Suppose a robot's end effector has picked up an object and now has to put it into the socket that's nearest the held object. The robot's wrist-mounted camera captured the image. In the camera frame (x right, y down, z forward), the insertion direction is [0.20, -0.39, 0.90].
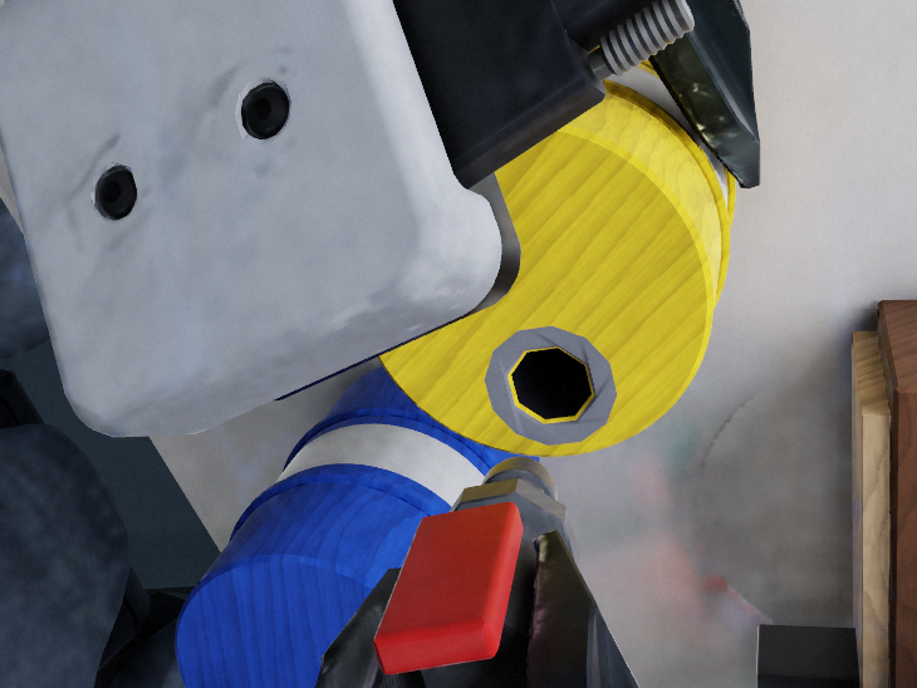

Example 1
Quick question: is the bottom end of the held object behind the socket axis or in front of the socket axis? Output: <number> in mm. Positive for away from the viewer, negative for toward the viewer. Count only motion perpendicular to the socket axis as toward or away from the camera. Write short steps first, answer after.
Leading end at (521, 483), socket at (550, 387)
Gap along the axis ≈ 16.7 mm
Pushed straight in, it lands at (542, 431)
Its miss has a component of 44.2 px away from the viewer
Scale that way ≈ 5.08 px/mm
Offset = 44.2 / 5.08 = 8.7 mm
=> +8.7
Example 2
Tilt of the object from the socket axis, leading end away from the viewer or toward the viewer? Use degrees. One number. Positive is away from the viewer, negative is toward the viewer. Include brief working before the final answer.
If it were straight, the object would be seen about 34° from end-on
It's seen about 26° from end-on
Its back end leans 34 - 26 = 8° toward the viewer, so its leading end points away from the viewer
=> +8
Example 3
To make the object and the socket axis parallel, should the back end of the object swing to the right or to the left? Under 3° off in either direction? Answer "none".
Left
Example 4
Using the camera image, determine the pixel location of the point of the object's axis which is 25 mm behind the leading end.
(503, 562)
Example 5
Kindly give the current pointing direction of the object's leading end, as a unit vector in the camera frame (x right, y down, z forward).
[0.09, -0.29, 0.95]
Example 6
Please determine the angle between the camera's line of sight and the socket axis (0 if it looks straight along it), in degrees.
29
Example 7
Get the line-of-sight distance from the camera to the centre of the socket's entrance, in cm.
19.2 cm
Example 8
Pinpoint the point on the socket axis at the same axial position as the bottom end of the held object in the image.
(530, 436)
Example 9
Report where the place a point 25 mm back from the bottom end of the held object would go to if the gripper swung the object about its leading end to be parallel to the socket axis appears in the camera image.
(483, 578)
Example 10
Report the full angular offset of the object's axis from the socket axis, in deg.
9
